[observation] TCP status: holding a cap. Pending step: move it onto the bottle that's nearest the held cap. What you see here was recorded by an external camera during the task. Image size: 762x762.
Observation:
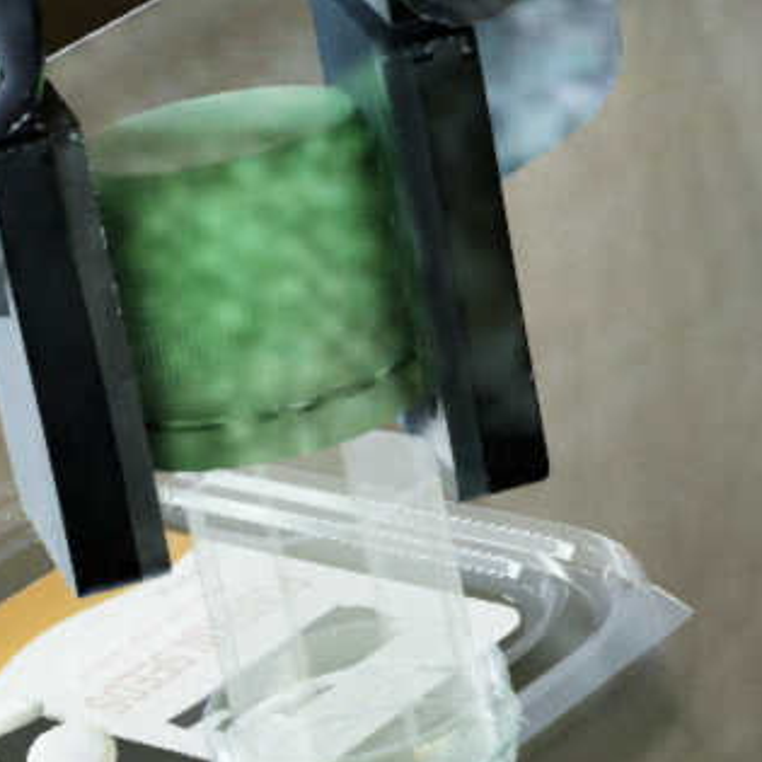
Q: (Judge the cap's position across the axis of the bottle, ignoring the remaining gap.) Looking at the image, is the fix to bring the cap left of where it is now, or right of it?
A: The fix is to bring it right.

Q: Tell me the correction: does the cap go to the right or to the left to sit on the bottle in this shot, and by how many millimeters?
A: To the right, 2.0 millimeters

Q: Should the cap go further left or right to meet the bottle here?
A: right

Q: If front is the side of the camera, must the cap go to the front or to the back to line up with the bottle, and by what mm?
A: To the front, 4.3 mm.

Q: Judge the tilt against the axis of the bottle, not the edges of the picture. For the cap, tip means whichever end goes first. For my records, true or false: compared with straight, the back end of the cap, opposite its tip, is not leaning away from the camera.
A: False

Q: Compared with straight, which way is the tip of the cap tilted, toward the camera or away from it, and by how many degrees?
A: Toward the camera, 6°

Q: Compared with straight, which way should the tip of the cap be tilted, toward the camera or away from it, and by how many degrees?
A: Away from the camera, 6°
